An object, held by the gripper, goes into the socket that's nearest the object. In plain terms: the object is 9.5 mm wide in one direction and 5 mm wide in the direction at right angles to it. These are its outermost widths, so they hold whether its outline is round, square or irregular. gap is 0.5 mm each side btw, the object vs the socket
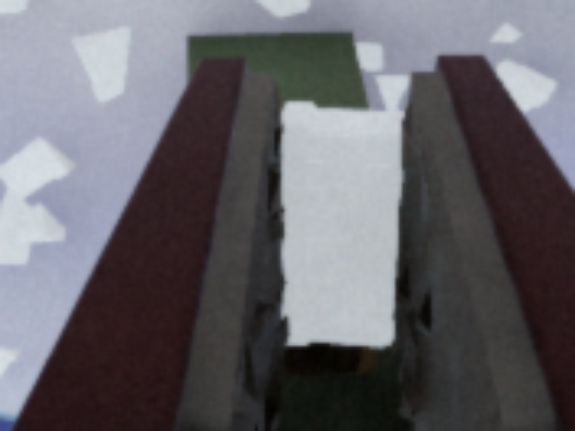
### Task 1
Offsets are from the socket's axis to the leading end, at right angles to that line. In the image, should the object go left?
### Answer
Yes

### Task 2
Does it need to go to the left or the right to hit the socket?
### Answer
left

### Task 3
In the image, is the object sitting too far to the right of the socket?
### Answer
Yes

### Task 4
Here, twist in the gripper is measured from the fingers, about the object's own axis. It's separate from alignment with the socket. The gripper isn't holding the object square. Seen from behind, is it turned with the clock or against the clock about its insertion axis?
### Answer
It's turned with the clock.

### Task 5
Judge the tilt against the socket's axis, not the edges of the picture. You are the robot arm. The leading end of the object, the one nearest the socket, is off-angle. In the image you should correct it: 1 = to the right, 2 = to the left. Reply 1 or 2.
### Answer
2

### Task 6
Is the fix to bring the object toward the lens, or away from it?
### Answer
Toward the lens, 0.8 mm.

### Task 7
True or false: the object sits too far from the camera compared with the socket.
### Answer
True

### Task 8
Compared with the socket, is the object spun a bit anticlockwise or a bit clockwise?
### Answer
clockwise

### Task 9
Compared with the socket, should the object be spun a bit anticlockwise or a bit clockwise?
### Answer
anticlockwise

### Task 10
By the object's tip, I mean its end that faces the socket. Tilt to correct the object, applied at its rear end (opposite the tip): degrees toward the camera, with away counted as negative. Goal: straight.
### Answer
15°

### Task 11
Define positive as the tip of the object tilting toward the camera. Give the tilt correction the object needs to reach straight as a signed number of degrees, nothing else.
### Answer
-15

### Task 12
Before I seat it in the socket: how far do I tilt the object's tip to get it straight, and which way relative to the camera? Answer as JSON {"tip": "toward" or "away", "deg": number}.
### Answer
{"tip": "away", "deg": 15}
